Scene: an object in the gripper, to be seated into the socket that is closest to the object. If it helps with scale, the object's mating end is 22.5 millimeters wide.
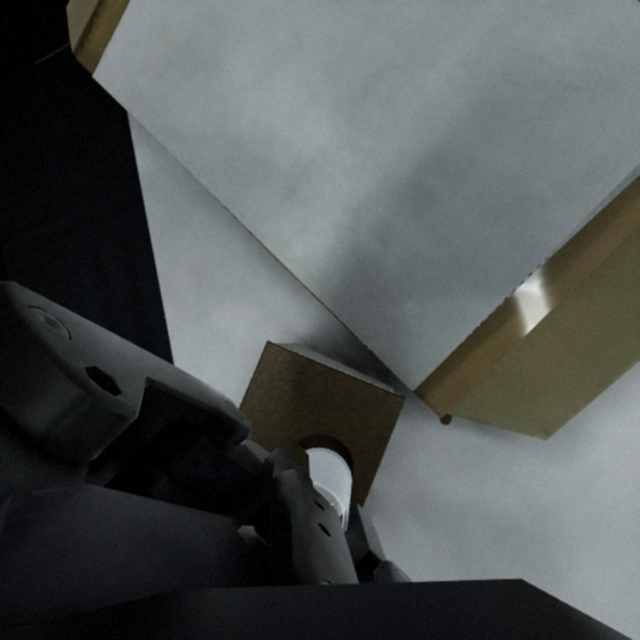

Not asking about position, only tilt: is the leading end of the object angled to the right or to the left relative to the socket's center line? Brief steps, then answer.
Leading end at [320, 478]
10 mm back along its center line: [316, 489]
If it were straight, that would be at [320, 485]
The difference has a component of 3.9 px to the left
At about 3.08 px/mm, that's 3.9 / 3.08 = 1.3 mm
Its rear end leans asin(1.3 / 10) = 7° that way, so its leading end points to the right
=> right
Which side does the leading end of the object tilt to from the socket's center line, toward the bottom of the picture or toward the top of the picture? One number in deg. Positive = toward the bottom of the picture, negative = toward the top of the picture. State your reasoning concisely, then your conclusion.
Leading end at [320, 478]
10 mm back along its center line: [316, 489]
If it were straight, that would be at [320, 485]
The difference has a component of 4.1 px toward the bottom of the picture
At about 3.16 px/mm, that's 4.1 / 3.16 = 1.3 mm
Its rear end leans asin(1.3 / 10) = 7° that way, so its leading end points toward the top of the picture
=> -7
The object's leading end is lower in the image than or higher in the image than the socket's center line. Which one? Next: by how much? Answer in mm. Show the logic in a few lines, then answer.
Leading end at [320, 478], socket at [319, 469]
Gap along the axis ≈ 14.9 mm
Pushed straight in, it lands at [319, 468]
Its miss has a component of 0.9 px toward the top of the picture
Scale that way ≈ 2.72 px/mm
Offset = 0.9 / 2.72 = 0.3 mm
=> higher, 0.3 mm
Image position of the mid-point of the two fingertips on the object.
[307, 504]
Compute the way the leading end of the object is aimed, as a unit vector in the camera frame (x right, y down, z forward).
[0.12, -0.05, 0.99]
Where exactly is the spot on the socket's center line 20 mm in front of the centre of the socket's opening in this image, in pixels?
[319, 483]
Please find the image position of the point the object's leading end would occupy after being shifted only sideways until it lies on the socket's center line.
[319, 479]
